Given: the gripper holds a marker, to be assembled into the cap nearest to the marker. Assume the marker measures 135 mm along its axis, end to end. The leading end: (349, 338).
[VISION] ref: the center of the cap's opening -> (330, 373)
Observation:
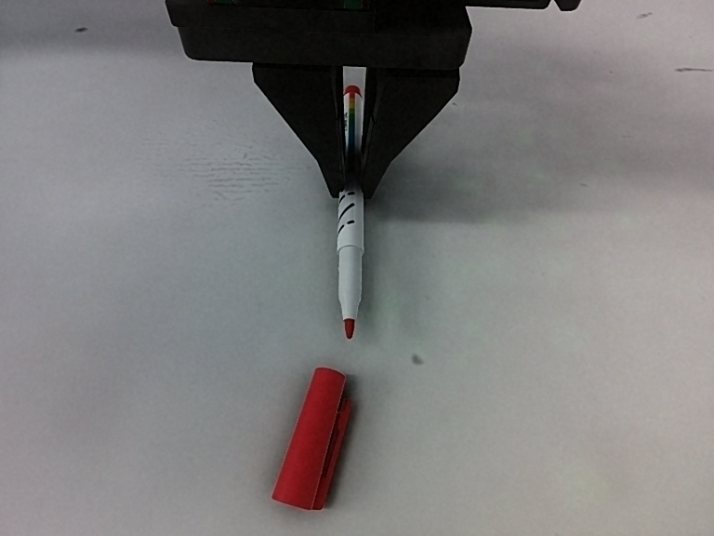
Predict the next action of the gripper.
Swing the marker's rear end 14.4° right and 2.5° toward the camera, pivoting on its leading end. Move the marker 2.8 mm left and 8.0 mm away from the camera. Then push it straight in.
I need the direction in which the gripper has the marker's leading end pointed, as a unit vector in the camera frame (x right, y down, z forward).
[0.00, 0.84, -0.54]
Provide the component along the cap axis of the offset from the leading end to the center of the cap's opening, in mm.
10.7 mm
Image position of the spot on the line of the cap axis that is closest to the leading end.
(339, 344)
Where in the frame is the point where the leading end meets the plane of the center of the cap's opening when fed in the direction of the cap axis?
(340, 369)
